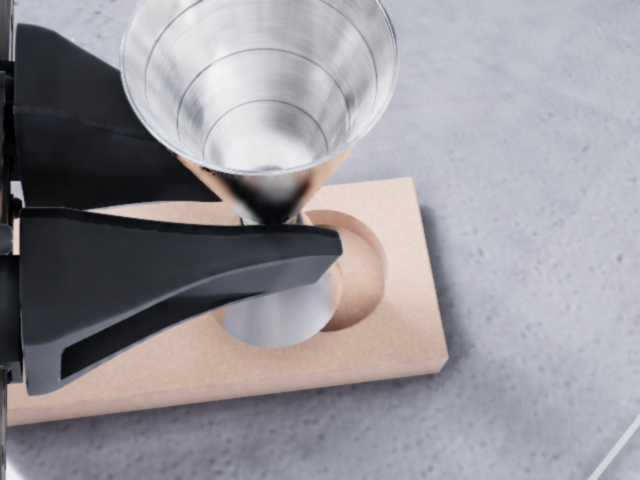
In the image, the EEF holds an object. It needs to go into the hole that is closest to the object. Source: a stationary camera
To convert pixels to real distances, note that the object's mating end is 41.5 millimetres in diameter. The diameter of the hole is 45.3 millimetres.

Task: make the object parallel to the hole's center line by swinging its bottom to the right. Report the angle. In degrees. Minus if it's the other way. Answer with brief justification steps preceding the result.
Bottom at [273, 280]
50 mm back along its center line: [269, 209]
If it were straight, that would be at [266, 209]
The difference has a component of 2.5 px to the right
At about 4.15 px/mm, that's 2.5 / 4.15 = 0.6 mm
Its upper end leans asin(0.6 / 50) = 1° that way, so its bottom points to the left
=> 1

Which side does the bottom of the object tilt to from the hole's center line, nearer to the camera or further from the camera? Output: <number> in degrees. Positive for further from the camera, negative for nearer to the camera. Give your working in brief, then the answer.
If it were straight, the object would be seen about 20° from end-on
It's seen about 20° from end-on
Its upper end leans 20 - 20 = 0°
=> 0

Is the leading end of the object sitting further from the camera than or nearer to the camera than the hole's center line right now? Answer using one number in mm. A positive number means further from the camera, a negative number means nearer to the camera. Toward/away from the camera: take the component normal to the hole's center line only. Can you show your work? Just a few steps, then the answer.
Bottom at [273, 280], hole at [323, 268]
Gap along the axis ≈ 33.4 mm
Pushed straight in, it lands at [276, 314]
Its miss has a component of 45.5 px nearer to the camera
Scale that way ≈ 2.77 px/mm
Offset = 45.5 / 2.77 = 16.4 mm
=> -16.4

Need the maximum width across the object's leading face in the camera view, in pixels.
139

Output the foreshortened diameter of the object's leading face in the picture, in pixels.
130

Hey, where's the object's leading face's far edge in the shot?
[274, 217]

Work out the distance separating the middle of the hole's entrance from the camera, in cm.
27.6 cm

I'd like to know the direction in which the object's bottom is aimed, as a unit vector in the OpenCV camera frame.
[-0.03, 0.39, 0.92]

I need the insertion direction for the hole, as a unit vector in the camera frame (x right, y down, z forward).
[-0.02, 0.39, 0.92]

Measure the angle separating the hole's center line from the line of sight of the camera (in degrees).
21

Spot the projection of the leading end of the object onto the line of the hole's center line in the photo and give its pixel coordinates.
[326, 230]
